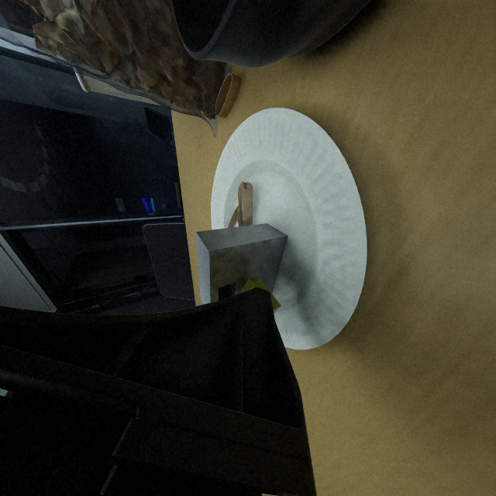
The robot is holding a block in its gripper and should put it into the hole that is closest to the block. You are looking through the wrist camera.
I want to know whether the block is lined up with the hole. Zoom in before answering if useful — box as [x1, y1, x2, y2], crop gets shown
[190, 230, 290, 330]
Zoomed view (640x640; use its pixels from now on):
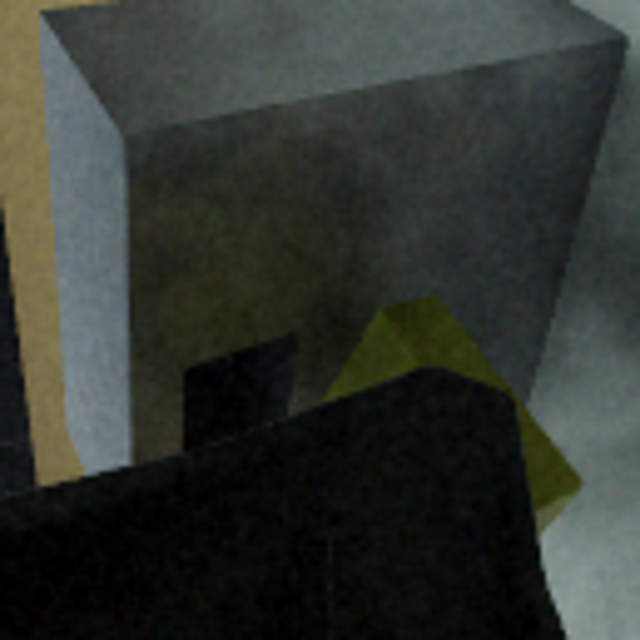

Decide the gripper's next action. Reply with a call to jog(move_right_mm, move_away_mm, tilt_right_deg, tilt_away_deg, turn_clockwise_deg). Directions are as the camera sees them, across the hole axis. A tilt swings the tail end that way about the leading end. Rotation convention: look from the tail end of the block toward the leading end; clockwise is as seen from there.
jog(-20.7, 1.6, 2, -12, -15)

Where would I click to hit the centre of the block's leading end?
(368, 360)

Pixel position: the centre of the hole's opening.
(237, 430)

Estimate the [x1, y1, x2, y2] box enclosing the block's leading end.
[302, 291, 437, 426]

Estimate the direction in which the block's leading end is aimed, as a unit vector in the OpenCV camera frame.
[-0.54, -0.63, 0.56]

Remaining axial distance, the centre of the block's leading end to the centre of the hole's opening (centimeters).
0.49 cm

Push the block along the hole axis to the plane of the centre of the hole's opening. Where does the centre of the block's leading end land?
(351, 337)
